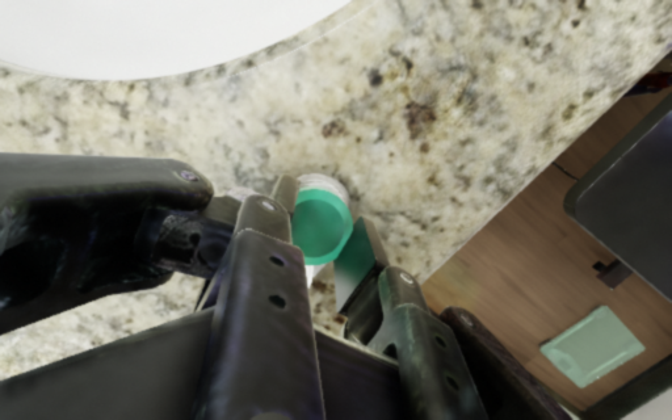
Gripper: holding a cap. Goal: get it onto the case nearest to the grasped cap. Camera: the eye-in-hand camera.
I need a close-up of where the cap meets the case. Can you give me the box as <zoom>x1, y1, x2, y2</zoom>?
<zoom>260, 140, 400, 280</zoom>
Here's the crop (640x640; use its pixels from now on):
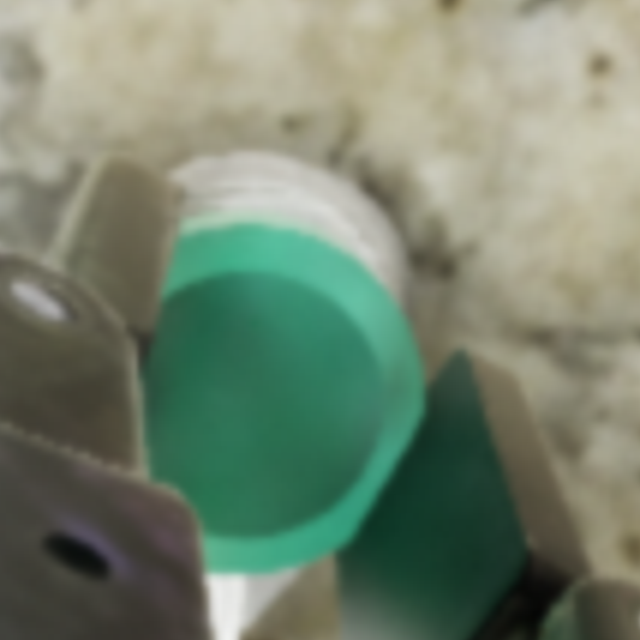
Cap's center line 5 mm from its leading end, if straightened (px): (238, 402)
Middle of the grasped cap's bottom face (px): (241, 379)
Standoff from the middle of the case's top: 3.3 mm
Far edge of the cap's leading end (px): (221, 539)
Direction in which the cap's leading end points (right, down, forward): [-0.12, -0.23, 0.97]
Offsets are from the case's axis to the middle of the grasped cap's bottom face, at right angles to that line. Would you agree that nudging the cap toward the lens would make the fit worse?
No
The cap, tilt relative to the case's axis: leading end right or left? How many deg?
5 deg left
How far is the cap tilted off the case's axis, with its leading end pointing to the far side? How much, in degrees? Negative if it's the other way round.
9
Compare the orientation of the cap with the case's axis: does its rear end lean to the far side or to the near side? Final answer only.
Near side
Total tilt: 10 deg
